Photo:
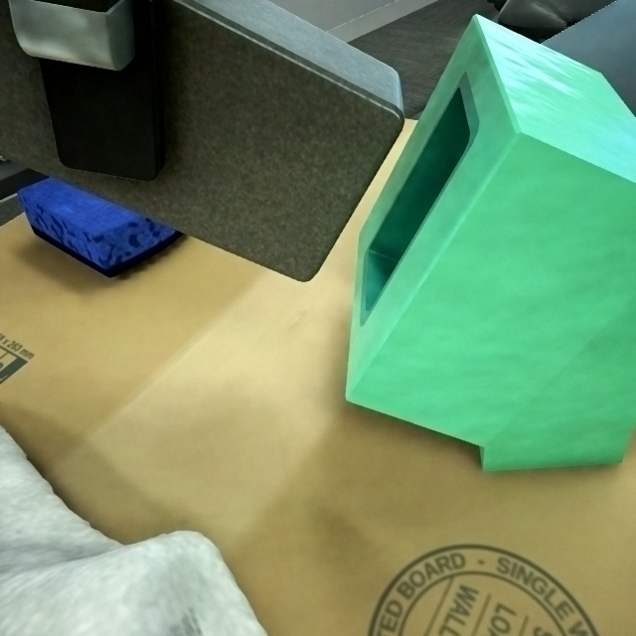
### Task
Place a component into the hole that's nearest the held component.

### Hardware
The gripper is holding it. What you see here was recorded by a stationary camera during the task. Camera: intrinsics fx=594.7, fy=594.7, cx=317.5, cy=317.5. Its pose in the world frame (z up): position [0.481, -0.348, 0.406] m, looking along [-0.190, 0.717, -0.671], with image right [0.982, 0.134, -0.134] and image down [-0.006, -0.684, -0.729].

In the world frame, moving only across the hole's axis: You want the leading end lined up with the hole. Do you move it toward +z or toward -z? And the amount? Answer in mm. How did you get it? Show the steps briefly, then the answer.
Move toward the bottom of the picture ≈ -0.2 mm, along [-0.41, -0.50, -0.76]
Move away from the viewer ≈ 0.0 mm, along [-0.25, 0.86, -0.44]
z: -0.2 × -0.76 + 0.0 × -0.44 = 0.2 mm
=> 0.2 mm +z
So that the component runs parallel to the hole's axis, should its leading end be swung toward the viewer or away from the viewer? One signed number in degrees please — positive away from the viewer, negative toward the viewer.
-3
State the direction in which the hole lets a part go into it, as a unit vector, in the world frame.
[0.88, 0.01, -0.48]
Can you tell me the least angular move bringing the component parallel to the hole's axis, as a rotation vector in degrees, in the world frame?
[-1, -4, -1]
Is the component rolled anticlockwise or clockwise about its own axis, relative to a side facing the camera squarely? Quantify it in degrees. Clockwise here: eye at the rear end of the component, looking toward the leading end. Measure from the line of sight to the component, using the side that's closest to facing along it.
25° clockwise
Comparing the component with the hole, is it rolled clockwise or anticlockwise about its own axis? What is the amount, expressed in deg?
1° anticlockwise
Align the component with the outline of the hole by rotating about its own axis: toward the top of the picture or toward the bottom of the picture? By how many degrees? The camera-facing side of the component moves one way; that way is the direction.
1° down
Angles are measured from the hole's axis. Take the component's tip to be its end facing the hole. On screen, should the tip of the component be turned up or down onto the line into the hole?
up
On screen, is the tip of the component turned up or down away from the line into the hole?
down
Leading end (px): (356, 184)
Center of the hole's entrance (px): (410, 205)
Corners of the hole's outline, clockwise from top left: (459, 83), (472, 140), (364, 319), (368, 249)
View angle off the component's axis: 78°
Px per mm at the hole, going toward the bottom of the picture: 4.0
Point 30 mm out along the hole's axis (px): (301, 161)
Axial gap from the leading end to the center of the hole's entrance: 14.9 mm
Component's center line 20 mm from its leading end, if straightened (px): (282, 154)
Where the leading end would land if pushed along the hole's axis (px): (409, 206)
